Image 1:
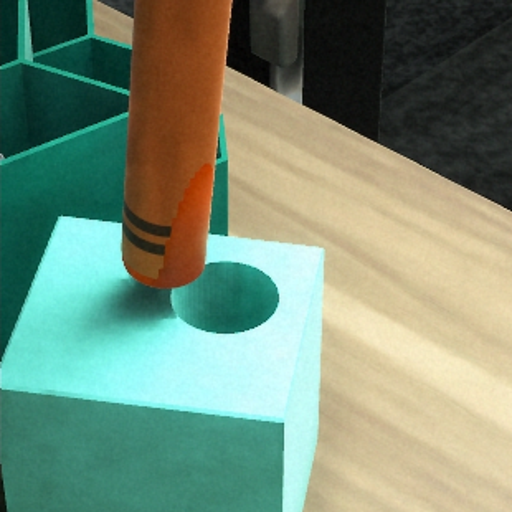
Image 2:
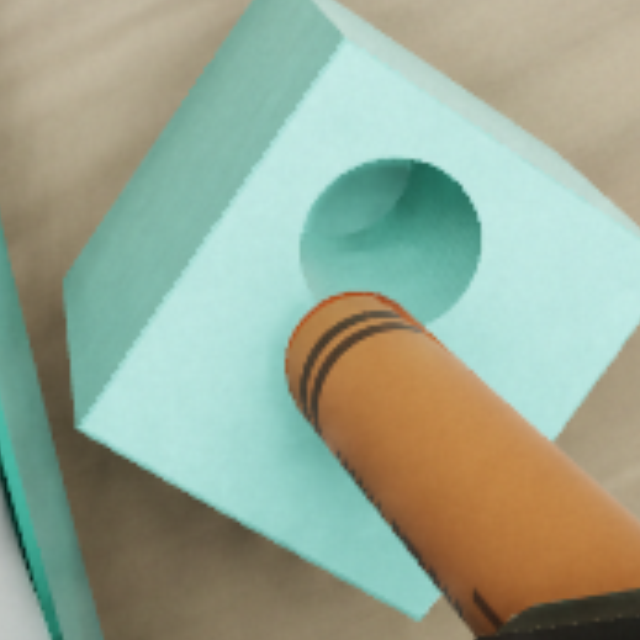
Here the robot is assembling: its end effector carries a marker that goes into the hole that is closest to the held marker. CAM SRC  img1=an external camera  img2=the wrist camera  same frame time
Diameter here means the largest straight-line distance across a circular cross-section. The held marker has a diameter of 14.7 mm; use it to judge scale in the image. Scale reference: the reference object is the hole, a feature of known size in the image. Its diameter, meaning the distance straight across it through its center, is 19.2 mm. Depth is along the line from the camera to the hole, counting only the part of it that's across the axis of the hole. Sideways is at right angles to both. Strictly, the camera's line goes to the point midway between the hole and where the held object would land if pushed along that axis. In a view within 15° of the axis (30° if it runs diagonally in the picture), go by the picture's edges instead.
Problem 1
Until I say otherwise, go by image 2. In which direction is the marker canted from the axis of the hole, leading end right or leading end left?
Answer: left
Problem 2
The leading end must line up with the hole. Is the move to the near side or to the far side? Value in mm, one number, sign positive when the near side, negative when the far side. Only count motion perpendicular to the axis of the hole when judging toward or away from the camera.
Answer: +5.5
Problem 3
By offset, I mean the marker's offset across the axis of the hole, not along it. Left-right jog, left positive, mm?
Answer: -9.1 mm
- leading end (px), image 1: [163, 261]
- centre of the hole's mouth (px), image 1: [225, 296]
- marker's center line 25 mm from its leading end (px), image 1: [172, 154]
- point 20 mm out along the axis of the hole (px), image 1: [224, 210]
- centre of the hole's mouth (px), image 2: [391, 247]
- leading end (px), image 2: [352, 358]
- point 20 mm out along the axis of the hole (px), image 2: [431, 308]
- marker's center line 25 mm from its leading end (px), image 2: [425, 437]
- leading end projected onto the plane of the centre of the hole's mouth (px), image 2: [340, 333]
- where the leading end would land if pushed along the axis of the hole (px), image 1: [165, 293]
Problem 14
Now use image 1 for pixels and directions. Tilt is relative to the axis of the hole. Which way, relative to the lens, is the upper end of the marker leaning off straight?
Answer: Toward the lens
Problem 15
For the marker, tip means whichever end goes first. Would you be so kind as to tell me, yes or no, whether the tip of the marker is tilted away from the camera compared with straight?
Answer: Yes
